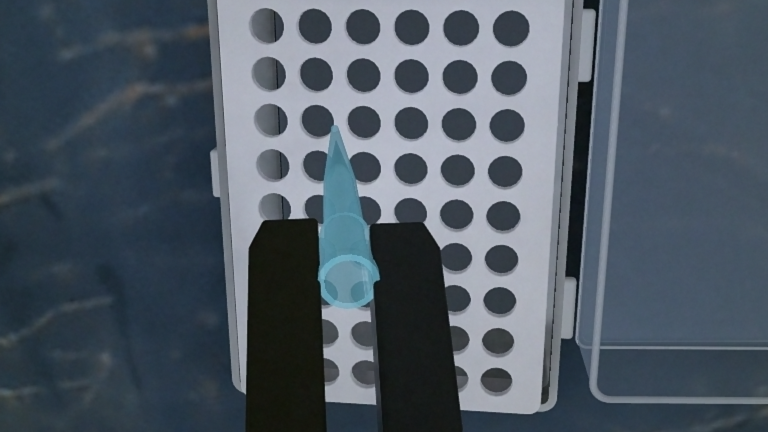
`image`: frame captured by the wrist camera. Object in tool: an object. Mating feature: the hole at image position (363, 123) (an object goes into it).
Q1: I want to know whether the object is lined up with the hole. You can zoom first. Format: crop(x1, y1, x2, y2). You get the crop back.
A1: crop(270, 50, 420, 200)
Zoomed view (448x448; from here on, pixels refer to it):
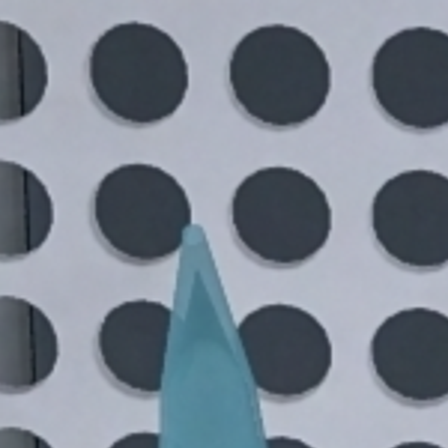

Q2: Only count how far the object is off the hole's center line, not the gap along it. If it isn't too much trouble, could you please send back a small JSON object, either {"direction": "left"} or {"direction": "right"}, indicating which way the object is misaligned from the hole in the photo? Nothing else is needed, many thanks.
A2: {"direction": "left"}

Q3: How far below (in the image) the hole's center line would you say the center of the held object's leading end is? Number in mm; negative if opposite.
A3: 0.5

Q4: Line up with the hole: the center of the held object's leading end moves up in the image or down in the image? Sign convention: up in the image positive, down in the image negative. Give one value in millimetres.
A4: 0.5

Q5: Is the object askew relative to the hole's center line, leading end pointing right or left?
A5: left

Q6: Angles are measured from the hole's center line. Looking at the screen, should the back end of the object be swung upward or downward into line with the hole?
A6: upward

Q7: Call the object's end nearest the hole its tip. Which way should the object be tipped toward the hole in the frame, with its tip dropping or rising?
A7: dropping
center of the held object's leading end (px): (193, 234)
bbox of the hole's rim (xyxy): [228, 167, 330, 269]
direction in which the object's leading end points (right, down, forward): [-0.08, -0.42, 0.90]
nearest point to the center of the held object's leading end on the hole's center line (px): (271, 230)
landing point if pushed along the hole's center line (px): (202, 222)
